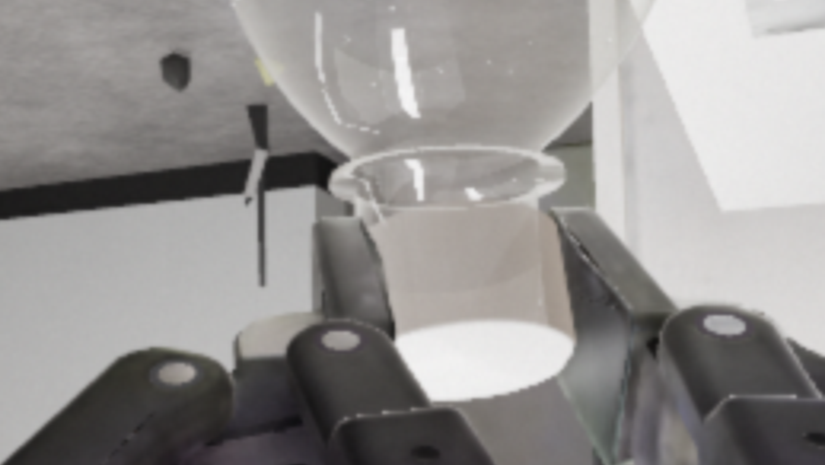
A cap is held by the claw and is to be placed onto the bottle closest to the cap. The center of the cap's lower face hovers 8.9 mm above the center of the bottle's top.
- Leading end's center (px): (452, 250)
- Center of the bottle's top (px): (444, 189)
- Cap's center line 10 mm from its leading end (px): (459, 313)
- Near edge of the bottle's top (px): (443, 161)
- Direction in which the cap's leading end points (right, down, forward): [-0.02, -0.91, 0.40]
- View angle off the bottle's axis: 77 deg
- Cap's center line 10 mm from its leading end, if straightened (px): (453, 319)
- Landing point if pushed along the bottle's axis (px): (451, 189)
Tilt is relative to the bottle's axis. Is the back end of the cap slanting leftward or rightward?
It slants rightward.
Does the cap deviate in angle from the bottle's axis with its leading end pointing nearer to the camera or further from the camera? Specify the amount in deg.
Further, 16 deg
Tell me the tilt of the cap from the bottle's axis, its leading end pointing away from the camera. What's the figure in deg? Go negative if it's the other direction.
16
